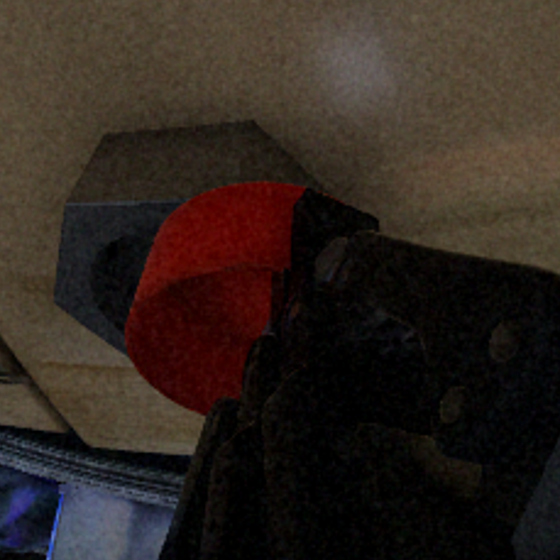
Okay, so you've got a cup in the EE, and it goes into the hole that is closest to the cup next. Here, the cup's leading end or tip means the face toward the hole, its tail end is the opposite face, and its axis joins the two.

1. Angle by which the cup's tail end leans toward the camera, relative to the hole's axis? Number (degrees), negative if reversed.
2
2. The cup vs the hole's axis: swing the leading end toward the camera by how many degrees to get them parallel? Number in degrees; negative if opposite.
2
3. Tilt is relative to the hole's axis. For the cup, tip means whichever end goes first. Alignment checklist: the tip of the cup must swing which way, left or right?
right
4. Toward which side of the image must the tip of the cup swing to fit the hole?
Right
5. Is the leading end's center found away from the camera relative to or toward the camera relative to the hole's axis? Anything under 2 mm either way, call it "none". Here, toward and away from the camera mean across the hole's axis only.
Toward
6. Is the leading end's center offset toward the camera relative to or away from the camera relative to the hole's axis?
Toward
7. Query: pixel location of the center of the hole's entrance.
(191, 307)
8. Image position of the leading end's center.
(269, 267)
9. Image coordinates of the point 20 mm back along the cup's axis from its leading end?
(266, 317)
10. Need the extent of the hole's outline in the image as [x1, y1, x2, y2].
[89, 230, 298, 367]
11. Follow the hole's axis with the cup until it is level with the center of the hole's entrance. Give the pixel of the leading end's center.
(271, 257)
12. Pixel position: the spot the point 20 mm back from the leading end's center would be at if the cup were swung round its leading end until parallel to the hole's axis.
(260, 318)
